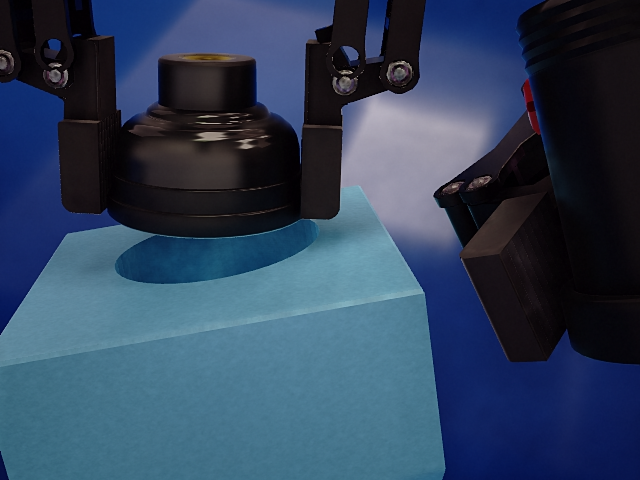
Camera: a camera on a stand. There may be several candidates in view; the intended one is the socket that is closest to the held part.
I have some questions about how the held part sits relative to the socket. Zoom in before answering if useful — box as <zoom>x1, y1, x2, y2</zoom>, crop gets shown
<zoom>20, 0, 410, 390</zoom>
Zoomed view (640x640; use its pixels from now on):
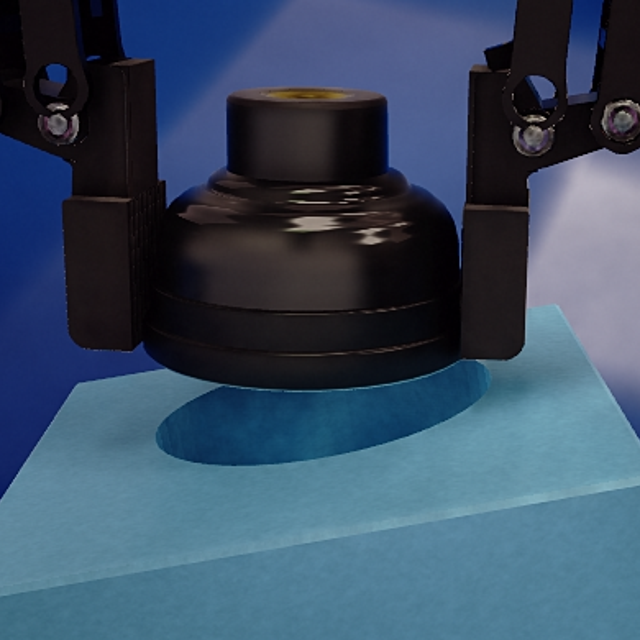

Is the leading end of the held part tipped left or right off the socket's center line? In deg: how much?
10° left

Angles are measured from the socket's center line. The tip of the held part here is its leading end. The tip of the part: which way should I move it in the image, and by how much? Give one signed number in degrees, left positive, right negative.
-10°

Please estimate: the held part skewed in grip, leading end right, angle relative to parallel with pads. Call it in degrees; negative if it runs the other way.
0

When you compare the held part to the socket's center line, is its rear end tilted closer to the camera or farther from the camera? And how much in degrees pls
2° closer

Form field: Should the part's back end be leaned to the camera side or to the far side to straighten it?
The back end should be leaned 2° to the far side.

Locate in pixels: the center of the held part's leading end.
x=311, y=344

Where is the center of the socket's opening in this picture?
x=324, y=402

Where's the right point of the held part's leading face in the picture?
x=472, y=340

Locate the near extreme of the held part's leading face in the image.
x=319, y=393

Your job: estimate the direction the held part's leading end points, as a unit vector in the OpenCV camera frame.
[-0.03, 0.95, 0.30]

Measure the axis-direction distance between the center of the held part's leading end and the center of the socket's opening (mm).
7.8

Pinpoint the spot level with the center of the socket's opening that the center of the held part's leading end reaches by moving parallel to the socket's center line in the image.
x=322, y=402

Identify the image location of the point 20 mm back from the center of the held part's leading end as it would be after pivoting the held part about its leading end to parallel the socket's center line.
x=281, y=188
